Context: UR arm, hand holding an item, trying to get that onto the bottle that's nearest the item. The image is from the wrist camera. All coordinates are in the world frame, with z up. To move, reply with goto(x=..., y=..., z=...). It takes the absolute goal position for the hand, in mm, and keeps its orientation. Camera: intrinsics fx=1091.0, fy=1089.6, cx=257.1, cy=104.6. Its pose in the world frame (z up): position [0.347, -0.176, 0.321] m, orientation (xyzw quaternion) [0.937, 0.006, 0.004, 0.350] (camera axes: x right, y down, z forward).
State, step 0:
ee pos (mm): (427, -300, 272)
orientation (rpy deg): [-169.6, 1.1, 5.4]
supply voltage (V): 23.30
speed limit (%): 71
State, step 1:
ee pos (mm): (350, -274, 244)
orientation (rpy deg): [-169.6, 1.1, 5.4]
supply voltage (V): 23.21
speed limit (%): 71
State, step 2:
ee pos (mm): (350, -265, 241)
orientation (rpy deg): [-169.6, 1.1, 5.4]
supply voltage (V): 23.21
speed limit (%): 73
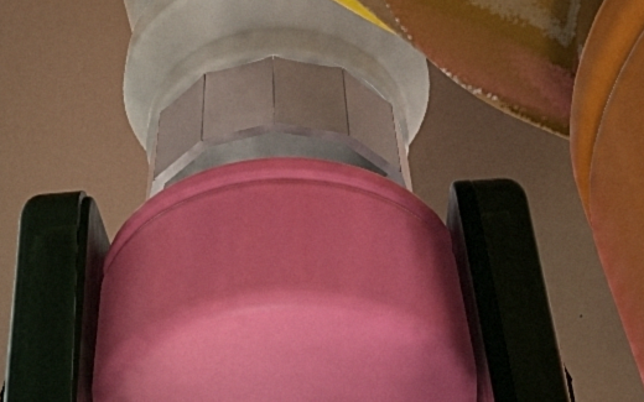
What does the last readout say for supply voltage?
23.21 V

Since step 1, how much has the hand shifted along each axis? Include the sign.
(0, 9, -3)

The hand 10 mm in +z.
goto(x=350, y=-265, z=251)

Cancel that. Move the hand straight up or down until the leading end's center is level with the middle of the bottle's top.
goto(x=350, y=-265, z=227)
